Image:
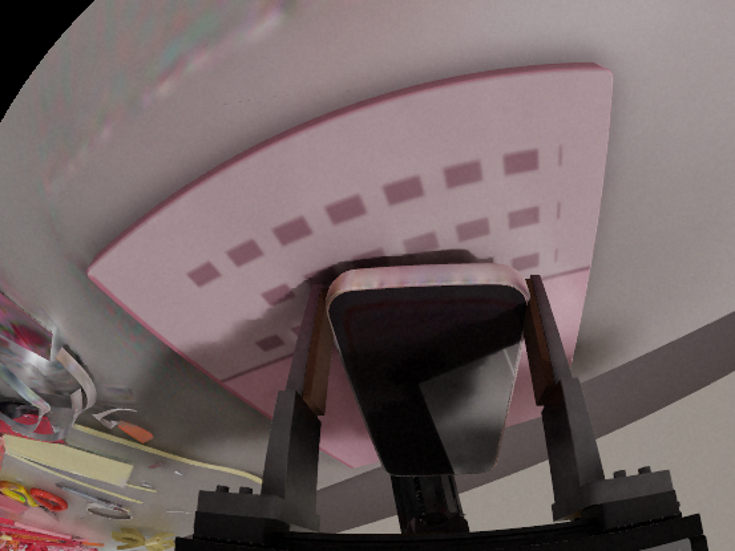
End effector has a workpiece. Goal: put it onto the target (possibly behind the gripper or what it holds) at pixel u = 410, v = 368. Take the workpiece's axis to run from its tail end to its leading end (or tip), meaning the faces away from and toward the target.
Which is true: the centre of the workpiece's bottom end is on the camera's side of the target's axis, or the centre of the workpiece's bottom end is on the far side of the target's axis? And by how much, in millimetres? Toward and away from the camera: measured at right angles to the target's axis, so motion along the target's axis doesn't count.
11 mm to the camera's side
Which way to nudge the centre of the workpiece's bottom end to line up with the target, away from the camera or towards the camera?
Away
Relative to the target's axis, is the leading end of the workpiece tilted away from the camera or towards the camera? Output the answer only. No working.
Away
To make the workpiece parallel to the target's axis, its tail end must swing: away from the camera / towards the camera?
Away
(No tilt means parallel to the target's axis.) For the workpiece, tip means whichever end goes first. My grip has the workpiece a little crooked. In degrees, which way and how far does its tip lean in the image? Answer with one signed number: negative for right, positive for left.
-10°
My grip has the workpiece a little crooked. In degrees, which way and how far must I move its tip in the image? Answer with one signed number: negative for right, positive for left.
10°
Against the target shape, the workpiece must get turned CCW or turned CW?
CCW
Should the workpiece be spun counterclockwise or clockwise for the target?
Counterclockwise
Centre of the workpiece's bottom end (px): (434, 393)
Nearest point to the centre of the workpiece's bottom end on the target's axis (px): (418, 406)
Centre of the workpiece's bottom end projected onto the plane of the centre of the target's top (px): (425, 354)
